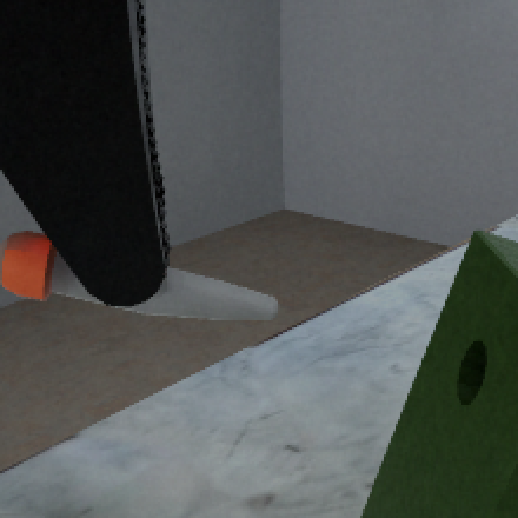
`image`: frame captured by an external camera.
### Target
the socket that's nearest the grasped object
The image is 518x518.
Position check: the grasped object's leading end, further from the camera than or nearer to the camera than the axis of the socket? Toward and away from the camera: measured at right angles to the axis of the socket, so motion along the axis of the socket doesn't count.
further
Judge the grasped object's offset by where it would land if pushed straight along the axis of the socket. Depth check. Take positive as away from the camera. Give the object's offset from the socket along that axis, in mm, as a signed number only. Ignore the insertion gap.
+3
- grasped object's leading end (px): [276, 309]
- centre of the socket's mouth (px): [471, 372]
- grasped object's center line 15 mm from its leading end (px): [123, 283]
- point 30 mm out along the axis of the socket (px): [178, 297]
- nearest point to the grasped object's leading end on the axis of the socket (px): [278, 325]
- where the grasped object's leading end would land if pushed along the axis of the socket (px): [463, 356]
